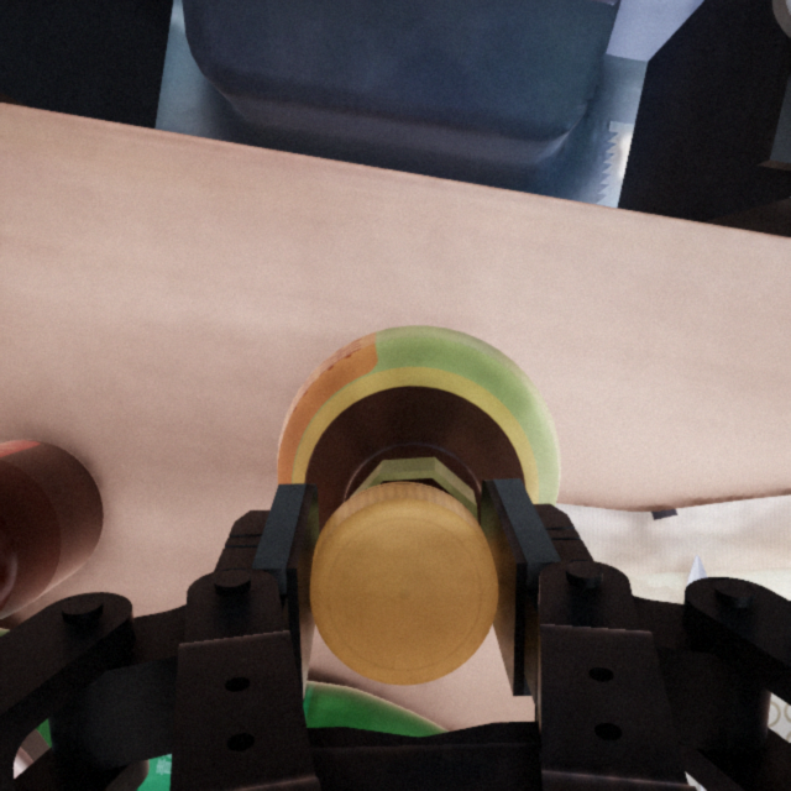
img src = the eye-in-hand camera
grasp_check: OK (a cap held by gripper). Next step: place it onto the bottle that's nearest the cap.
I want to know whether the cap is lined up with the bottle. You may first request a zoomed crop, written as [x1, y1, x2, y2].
[250, 410, 530, 690]
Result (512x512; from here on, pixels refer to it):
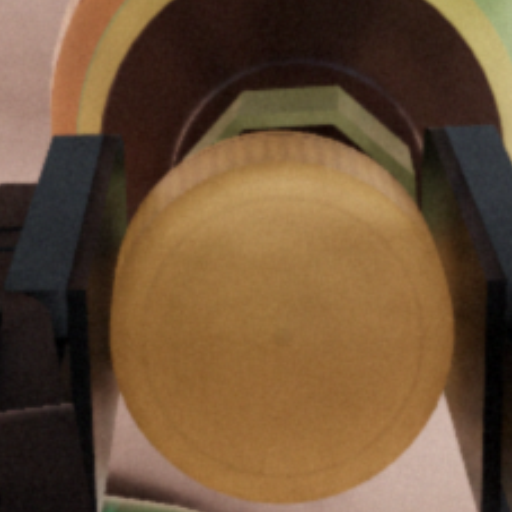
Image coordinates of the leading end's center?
(277, 291)
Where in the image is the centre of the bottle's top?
(296, 233)
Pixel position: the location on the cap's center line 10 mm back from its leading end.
(281, 318)
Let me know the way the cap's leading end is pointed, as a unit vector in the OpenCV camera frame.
[-0.02, -0.04, 1.00]
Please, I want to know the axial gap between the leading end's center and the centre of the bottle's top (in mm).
5.1 mm
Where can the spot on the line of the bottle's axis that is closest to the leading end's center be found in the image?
(295, 248)
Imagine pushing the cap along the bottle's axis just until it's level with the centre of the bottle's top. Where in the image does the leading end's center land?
(279, 275)
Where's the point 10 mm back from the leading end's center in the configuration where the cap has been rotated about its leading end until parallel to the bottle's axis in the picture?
(274, 326)
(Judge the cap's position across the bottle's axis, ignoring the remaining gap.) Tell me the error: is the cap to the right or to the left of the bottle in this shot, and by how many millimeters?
To the left, 1.3 millimeters
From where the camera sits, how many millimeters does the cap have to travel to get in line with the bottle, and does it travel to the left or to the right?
1.3 mm, to the right
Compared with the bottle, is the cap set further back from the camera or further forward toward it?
Further back
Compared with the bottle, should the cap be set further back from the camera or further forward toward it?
Further forward
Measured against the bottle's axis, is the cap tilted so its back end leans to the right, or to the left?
Right
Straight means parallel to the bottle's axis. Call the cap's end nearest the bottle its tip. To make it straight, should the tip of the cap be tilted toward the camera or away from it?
The tip should be tilted 5° toward the camera.
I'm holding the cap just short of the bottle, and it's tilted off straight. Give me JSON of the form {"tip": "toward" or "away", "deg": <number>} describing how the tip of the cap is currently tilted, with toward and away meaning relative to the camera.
{"tip": "away", "deg": 5}
